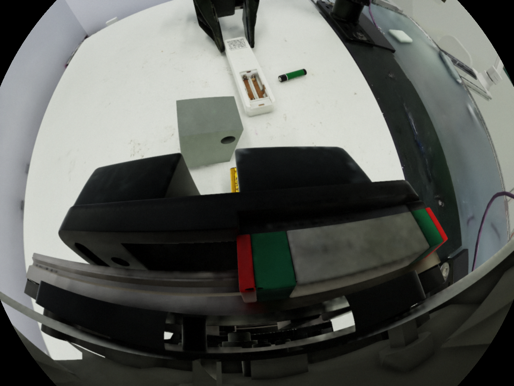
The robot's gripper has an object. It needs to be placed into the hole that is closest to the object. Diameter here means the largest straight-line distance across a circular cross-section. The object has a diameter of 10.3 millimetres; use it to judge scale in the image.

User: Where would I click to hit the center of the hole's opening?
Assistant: (228, 140)
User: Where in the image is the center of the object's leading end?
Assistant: (235, 168)
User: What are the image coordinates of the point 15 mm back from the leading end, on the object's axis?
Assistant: (236, 186)
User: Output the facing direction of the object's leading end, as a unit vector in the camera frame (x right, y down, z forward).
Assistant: [-0.07, -0.99, 0.11]
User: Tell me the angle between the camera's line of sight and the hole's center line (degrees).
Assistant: 62 deg
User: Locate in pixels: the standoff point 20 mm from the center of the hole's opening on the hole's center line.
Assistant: (233, 160)
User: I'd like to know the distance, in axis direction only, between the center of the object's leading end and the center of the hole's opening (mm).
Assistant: 26.3 mm
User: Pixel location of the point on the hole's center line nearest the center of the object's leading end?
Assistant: (235, 167)
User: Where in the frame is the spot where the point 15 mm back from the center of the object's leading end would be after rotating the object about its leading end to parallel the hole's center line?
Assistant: (240, 185)
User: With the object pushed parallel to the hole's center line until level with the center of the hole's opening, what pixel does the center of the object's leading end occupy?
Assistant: (229, 141)
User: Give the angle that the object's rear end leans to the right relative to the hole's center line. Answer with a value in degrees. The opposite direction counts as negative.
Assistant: -11
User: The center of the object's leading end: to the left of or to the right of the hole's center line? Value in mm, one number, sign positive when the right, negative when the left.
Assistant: 0.6
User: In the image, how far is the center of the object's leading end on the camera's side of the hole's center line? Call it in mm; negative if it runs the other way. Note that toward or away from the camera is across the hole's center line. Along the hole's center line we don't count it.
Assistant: -2.4
